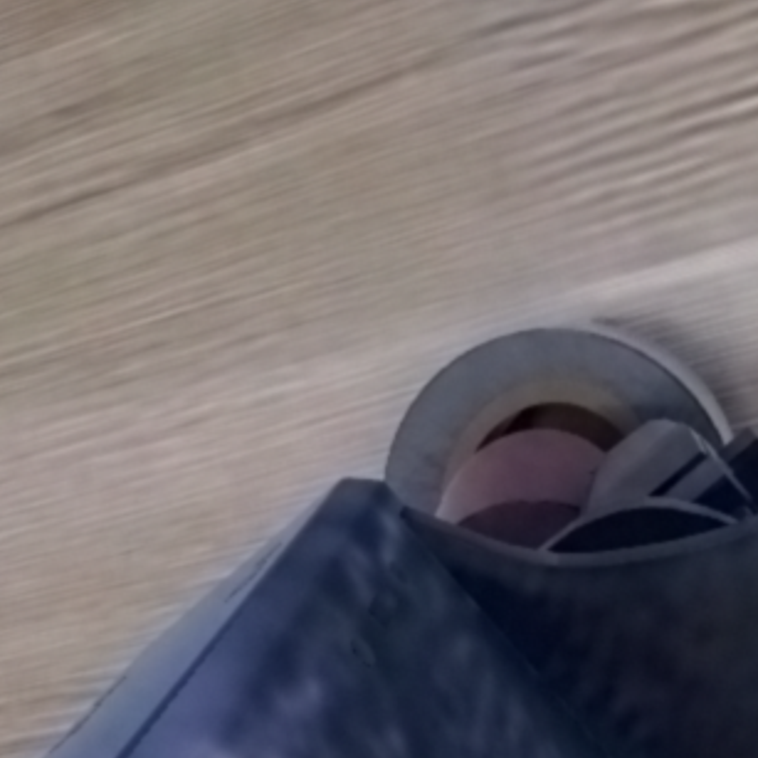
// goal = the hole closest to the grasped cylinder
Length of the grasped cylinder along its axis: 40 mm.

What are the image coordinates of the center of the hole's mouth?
(553, 511)
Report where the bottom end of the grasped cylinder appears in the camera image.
(537, 542)
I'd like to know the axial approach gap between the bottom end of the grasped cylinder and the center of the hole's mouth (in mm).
15 mm
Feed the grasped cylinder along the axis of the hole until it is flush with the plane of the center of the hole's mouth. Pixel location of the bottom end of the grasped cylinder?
(553, 522)
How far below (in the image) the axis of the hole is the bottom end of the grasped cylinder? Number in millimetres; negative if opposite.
2
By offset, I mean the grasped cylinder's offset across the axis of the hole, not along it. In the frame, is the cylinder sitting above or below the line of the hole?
Below
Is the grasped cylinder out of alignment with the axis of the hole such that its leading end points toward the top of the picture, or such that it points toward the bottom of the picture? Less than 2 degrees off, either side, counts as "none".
Up
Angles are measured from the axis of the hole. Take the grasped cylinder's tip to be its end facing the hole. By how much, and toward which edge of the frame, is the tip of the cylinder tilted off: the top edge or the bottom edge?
5° toward the top edge
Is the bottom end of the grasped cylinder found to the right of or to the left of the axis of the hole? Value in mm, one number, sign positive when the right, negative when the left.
0
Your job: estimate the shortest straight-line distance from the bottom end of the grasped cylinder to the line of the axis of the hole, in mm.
2 mm
